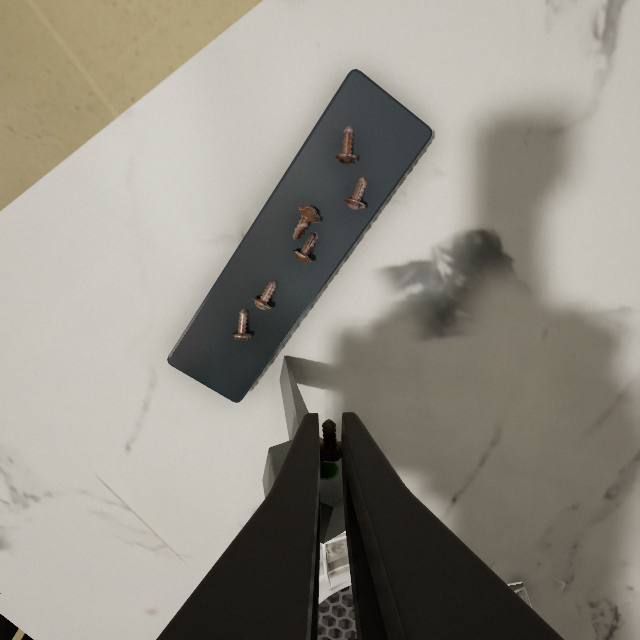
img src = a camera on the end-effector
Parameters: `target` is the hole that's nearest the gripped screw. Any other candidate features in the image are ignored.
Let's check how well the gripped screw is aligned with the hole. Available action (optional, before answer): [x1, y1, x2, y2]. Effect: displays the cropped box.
[240, 360, 430, 550]
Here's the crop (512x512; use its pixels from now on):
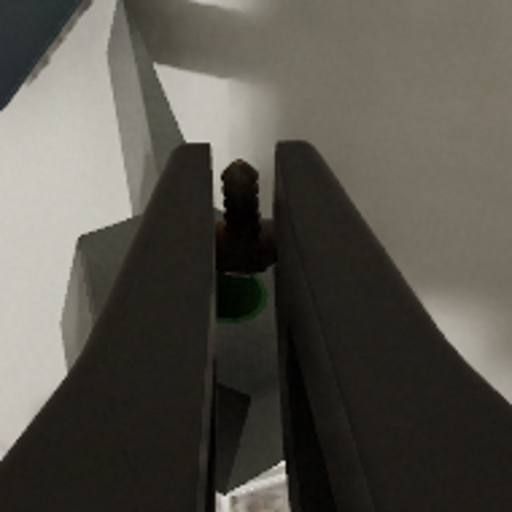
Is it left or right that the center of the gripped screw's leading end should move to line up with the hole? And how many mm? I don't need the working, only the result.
left, 1.9 mm
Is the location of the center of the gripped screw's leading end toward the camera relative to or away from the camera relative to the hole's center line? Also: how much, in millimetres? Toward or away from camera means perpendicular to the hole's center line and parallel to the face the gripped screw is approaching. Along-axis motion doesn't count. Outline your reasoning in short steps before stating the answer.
Leading end at [243, 258], hole at [215, 286]
Gap along the axis ≈ 10.5 mm
Pushed straight in, it lands at [219, 352]
Its miss has a component of 62.6 px toward the camera
Scale that way ≈ 6.78 px/mm
Offset = 62.6 / 6.78 = 9.2 mm
So: toward, 9.2 mm
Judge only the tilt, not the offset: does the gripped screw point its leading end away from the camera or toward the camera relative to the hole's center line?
away
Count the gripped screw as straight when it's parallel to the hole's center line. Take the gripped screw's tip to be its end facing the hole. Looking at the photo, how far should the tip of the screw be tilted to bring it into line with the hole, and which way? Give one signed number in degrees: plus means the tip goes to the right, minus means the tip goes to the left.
-13°
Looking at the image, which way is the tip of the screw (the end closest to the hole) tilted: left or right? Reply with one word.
right
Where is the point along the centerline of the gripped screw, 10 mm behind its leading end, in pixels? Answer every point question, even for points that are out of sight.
[239, 170]
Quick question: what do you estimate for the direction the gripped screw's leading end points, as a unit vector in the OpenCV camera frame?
[0.05, 0.89, 0.46]
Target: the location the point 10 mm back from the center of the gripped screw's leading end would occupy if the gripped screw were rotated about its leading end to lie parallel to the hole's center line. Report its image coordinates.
[268, 163]
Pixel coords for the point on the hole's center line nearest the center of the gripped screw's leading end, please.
[238, 197]
